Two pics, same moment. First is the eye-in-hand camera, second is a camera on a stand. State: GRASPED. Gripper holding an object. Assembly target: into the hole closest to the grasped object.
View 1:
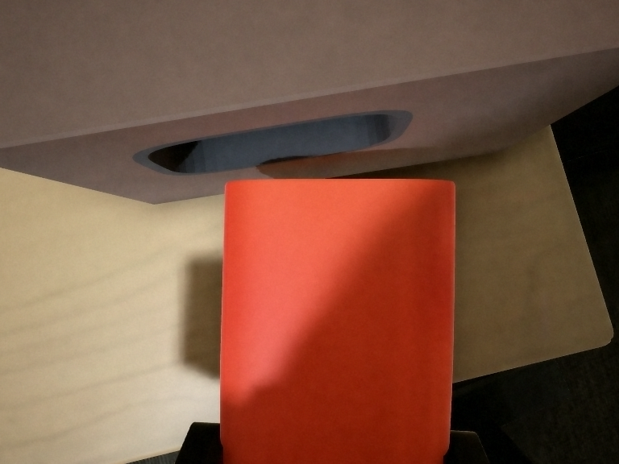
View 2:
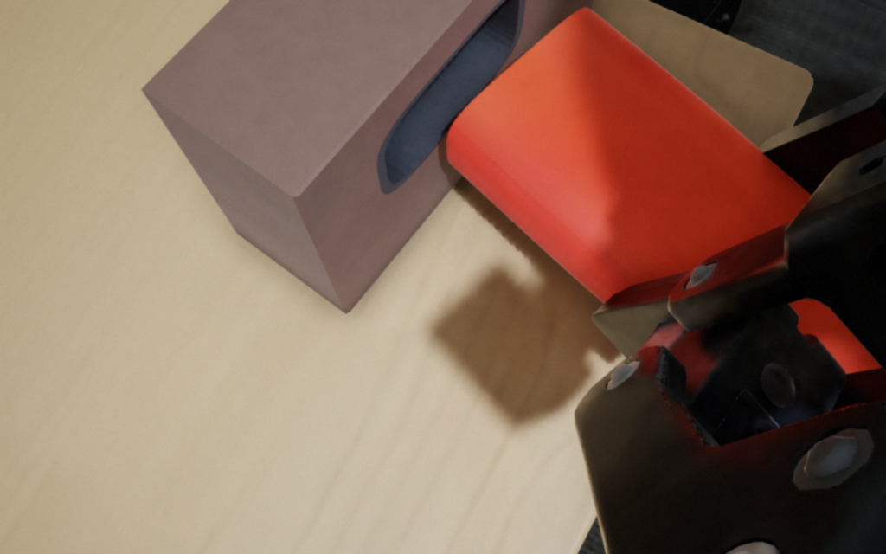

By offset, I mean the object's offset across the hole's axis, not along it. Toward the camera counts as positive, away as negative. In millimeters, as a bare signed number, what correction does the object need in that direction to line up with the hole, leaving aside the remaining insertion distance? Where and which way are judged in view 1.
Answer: 2.8
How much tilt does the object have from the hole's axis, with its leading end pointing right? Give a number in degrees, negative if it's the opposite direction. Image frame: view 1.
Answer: 9
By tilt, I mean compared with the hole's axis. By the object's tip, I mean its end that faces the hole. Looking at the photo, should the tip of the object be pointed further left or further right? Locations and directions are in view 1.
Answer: It should be pointed further left.
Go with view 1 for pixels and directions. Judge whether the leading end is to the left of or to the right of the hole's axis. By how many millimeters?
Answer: 10.3 mm right
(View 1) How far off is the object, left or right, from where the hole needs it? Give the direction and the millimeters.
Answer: 10.3 mm right
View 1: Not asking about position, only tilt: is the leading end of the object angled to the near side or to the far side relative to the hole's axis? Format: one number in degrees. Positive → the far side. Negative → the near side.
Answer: -1
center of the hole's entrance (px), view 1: (275, 147)
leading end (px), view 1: (337, 185)
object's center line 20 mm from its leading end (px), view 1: (335, 292)
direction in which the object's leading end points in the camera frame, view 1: [0.02, -1.00, 0.03]
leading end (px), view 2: (516, 84)
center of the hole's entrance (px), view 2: (454, 91)
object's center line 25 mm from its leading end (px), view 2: (609, 164)
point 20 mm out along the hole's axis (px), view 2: (538, 144)
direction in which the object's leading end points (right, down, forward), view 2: [-0.69, -0.67, 0.26]
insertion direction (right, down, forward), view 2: [-0.80, -0.56, 0.23]
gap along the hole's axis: 8.0 mm
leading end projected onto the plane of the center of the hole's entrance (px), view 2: (484, 64)
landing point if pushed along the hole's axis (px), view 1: (331, 143)
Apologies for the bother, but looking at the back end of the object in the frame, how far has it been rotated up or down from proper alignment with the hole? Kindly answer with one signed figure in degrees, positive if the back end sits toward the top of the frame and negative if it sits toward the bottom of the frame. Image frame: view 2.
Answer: -8°
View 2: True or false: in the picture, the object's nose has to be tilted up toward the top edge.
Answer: False
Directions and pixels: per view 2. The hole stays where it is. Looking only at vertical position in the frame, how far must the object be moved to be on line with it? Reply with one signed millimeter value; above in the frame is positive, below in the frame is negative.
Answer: -7.5 mm
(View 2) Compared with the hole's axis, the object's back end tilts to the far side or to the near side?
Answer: near side
